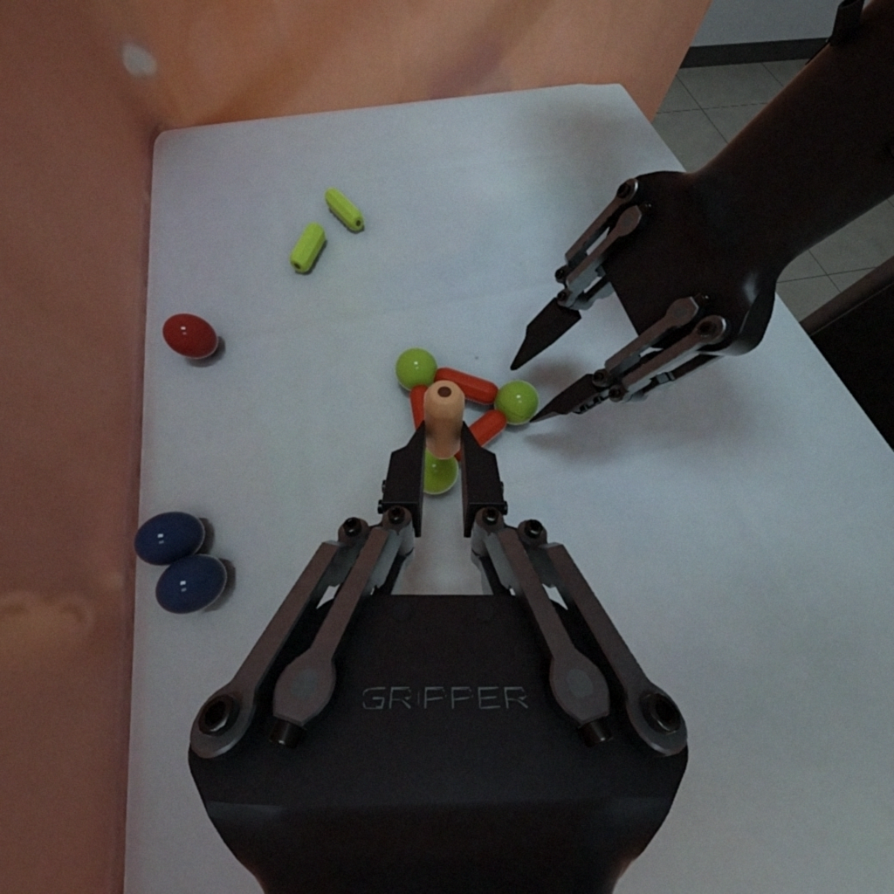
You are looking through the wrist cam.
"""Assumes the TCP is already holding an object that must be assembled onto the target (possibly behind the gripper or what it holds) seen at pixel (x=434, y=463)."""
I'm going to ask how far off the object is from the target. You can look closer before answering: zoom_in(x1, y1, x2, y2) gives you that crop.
zoom_in(390, 430, 490, 530)
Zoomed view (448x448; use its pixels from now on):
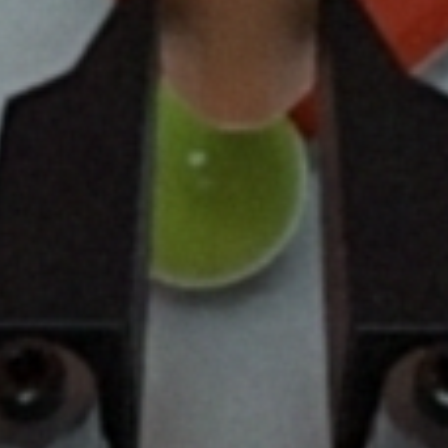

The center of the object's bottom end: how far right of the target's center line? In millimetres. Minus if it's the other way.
5

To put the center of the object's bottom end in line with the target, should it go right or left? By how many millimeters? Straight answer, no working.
left, 5 mm

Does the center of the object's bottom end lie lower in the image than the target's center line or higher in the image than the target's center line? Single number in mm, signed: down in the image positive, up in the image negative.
6

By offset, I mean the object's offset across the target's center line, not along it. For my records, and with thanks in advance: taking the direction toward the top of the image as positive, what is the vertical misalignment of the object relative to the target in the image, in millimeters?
-6 mm

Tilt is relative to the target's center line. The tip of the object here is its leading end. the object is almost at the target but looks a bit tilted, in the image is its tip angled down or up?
its tip is angled down.

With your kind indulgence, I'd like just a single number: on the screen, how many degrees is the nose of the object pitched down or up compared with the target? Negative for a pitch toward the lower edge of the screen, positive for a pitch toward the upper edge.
-11°
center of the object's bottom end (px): x=235, y=173
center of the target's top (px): x=198, y=149
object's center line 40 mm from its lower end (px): x=238, y=29
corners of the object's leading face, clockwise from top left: x=132, y=169, x=238, y=83, x=337, y=176, x=231, y=270
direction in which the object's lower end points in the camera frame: [-0.02, 0.48, 0.88]

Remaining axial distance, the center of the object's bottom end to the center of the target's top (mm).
Hard to tell from nearly end-on: probably 5 to 26 mm. A side view would settle it.
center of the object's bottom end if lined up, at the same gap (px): x=198, y=135
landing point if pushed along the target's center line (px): x=234, y=186
